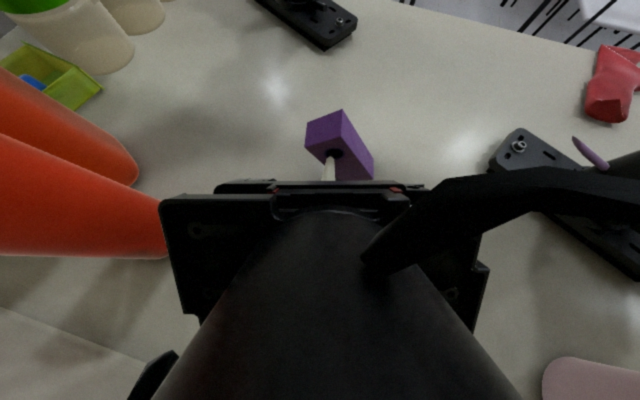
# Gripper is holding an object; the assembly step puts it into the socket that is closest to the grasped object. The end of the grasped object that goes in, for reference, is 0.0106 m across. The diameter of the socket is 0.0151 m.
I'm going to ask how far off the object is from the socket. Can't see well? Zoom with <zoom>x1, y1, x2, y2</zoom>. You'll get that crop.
<zoom>280, 110, 380, 210</zoom>
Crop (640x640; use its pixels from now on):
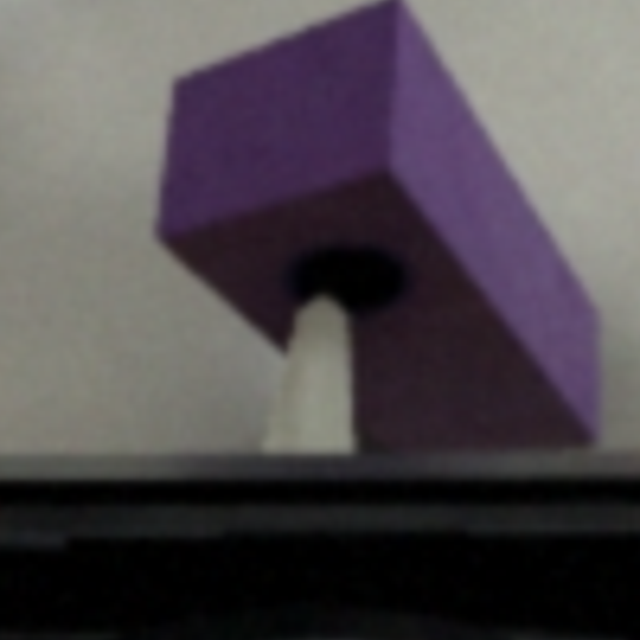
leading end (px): (323, 302)
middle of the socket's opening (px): (348, 280)
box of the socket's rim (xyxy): [292, 248, 405, 310]
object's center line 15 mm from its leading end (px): (313, 409)
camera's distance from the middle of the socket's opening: 16.8 cm
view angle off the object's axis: 66°
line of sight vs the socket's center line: 58°
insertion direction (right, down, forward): [0.08, -0.94, 0.32]
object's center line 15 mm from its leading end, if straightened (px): (316, 403)
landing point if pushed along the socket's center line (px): (325, 278)
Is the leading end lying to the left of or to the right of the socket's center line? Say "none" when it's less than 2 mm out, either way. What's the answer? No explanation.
left
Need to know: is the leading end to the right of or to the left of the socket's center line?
left
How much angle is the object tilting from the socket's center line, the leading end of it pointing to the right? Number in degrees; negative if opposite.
+1
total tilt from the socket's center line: 8°
